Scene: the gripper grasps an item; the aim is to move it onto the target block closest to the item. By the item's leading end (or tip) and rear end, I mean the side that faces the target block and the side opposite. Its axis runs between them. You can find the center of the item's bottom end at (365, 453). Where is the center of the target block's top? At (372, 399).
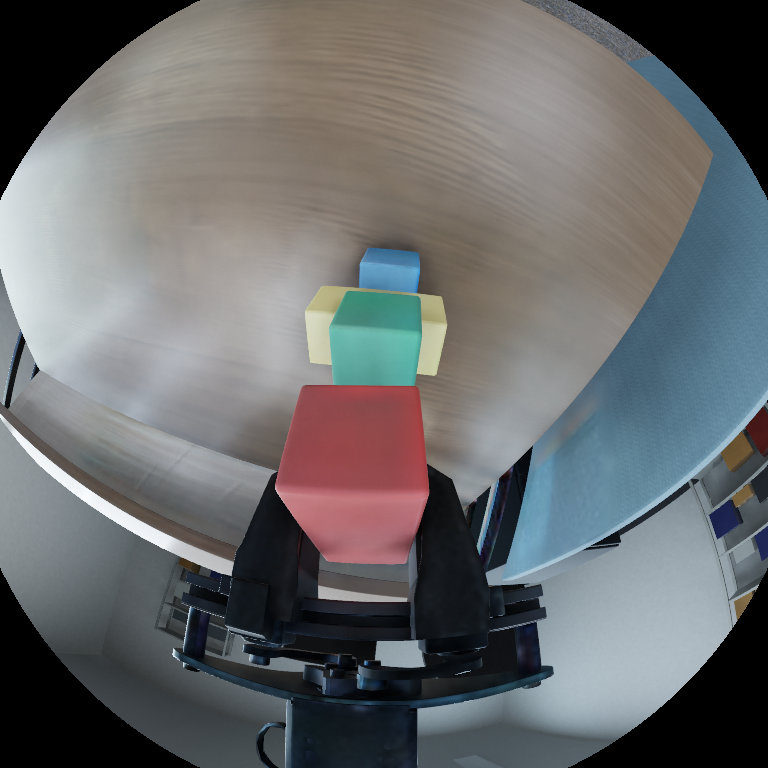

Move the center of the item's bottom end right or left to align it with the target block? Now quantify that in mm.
0.4 mm left

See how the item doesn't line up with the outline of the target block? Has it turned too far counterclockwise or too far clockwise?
counterclockwise

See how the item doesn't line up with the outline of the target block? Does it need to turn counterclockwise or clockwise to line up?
clockwise

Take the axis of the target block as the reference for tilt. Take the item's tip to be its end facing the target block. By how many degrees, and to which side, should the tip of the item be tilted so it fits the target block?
5° to the right

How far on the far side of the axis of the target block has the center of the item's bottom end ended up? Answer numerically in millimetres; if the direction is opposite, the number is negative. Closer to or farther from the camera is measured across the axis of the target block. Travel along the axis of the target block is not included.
-0.1

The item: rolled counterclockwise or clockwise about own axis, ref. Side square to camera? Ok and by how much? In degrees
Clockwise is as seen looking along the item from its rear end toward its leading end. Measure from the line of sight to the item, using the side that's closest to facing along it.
5° counterclockwise

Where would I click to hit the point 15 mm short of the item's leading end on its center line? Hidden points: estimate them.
(362, 495)

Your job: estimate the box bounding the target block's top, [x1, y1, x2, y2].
[327, 326, 423, 450]

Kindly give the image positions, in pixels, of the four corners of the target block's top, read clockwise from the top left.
(327, 326), (423, 333), (404, 450), (338, 443)

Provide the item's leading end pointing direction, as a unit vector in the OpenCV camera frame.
[0.01, -0.68, 0.73]

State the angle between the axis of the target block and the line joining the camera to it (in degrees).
45

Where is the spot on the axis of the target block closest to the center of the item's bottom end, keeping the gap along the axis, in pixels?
(363, 453)
